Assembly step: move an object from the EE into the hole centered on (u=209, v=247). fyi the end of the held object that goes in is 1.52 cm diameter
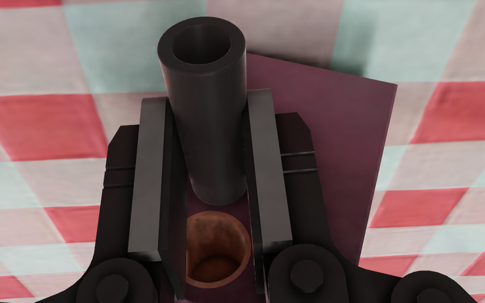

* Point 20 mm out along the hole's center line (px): (201, 210)
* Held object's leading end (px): (220, 183)

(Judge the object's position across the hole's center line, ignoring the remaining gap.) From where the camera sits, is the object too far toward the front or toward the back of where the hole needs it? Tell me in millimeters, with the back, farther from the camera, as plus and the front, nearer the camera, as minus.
+12.9 mm

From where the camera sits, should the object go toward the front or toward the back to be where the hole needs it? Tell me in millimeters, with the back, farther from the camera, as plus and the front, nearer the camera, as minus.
-12.9 mm
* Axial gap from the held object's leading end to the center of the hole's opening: 7.8 mm

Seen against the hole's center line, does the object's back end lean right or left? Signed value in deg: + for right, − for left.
0.8

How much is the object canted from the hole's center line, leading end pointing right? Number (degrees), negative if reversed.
-0.8

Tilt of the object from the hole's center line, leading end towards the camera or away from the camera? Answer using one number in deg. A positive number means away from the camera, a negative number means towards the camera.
-4.8

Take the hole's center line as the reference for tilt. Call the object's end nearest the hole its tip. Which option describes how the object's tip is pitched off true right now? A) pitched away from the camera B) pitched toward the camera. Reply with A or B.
B
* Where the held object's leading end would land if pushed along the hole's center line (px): (222, 198)
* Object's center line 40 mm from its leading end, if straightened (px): (203, 75)
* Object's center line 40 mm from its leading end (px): (203, 62)
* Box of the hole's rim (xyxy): [174, 215, 245, 282]
